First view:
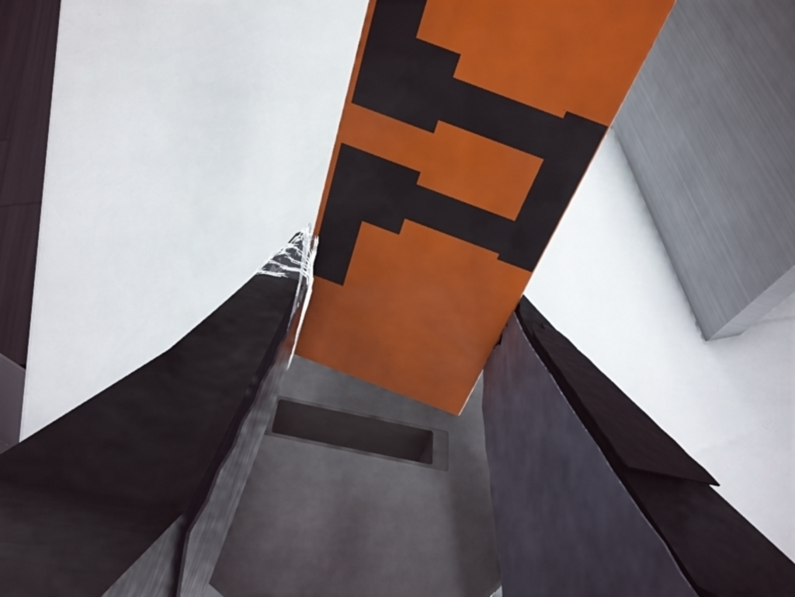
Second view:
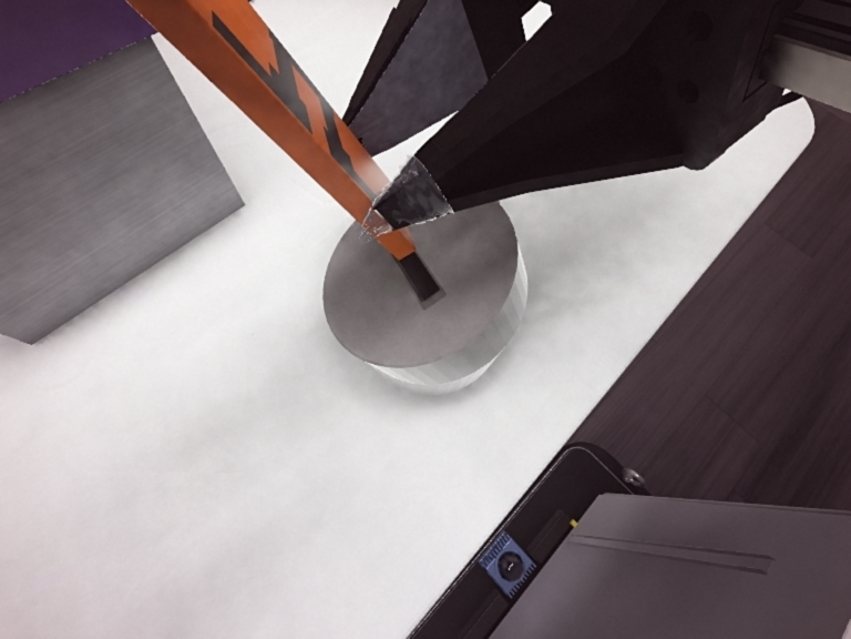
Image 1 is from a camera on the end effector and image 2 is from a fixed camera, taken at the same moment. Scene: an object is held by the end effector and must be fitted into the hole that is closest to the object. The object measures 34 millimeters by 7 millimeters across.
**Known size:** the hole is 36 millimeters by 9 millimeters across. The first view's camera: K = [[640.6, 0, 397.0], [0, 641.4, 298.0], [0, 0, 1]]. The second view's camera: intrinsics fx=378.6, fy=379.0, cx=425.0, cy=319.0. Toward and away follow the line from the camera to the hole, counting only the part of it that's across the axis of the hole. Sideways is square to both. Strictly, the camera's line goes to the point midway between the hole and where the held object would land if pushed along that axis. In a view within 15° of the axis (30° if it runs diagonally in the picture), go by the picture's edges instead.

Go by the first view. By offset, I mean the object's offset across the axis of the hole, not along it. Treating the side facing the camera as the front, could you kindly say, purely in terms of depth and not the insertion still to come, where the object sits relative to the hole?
In front of it

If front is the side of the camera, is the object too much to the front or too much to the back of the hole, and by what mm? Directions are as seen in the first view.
Too much to the front, 5.8 mm.

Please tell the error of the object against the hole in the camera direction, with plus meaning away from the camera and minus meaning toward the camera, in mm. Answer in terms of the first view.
-5.8 mm

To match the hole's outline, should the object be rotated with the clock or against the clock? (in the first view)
against

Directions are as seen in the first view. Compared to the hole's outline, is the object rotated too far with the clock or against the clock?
with

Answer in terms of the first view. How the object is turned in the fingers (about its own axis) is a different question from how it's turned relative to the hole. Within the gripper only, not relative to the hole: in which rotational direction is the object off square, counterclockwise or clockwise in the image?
Clockwise

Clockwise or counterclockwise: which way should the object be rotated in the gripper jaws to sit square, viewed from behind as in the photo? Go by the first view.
Counterclockwise

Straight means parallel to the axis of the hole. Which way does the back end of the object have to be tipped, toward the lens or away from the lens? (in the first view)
Toward the lens

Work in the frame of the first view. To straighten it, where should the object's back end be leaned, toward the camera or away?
It should be leaned toward the camera.

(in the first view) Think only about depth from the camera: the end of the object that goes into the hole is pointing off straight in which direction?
Toward the camera
